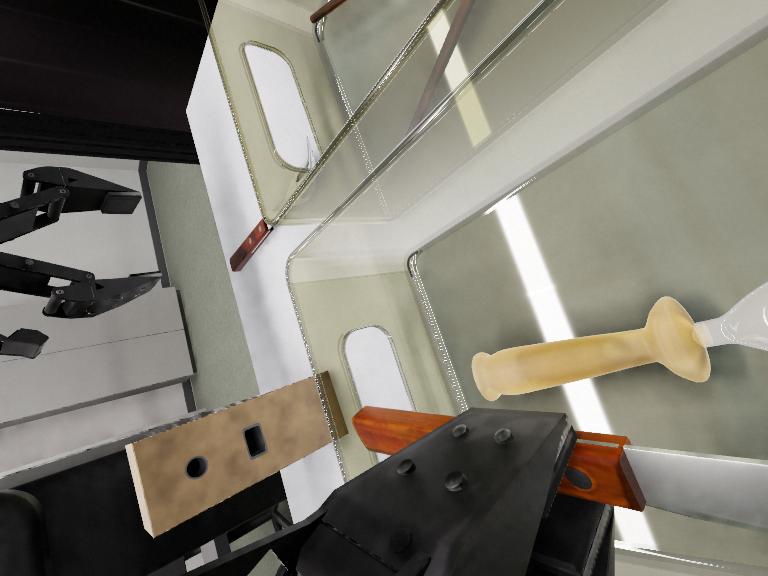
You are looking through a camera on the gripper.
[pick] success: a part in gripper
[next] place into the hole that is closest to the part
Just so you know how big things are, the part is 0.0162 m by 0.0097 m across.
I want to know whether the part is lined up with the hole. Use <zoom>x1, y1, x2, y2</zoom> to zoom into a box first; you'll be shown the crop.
<zoom>190, 300, 460, 570</zoom>
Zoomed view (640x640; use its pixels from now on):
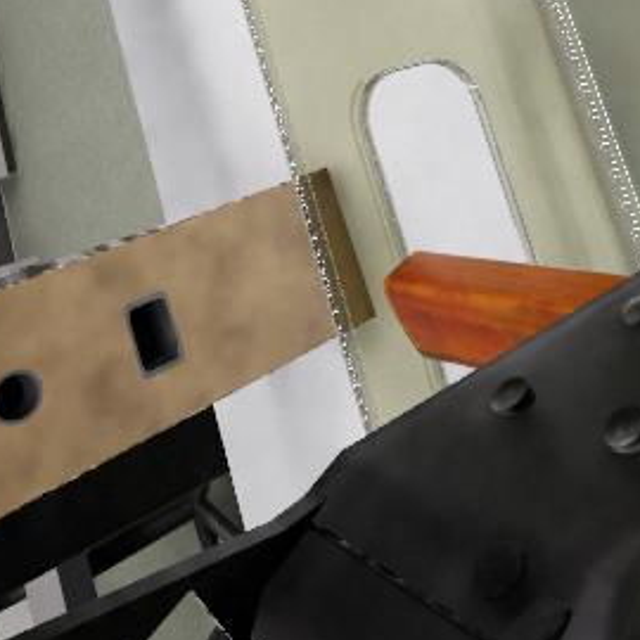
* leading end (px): (417,302)
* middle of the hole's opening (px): (154,333)
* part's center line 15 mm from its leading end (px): (469,311)
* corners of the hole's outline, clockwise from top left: (127,311), (163,295), (181,356), (145,373)
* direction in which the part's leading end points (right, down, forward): [-0.59, 0.21, 0.78]
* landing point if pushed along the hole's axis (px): (162,333)

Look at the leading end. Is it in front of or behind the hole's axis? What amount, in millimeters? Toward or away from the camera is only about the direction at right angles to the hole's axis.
2.1 mm behind

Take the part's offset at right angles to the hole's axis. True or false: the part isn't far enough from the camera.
False

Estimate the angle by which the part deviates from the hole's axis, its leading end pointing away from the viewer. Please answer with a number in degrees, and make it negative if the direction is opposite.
2

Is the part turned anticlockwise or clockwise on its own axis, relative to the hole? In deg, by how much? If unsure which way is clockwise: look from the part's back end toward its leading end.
16° anticlockwise

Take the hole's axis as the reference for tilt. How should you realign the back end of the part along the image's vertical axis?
Tilt it up

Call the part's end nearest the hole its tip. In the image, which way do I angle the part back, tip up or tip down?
Tip down
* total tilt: 9°
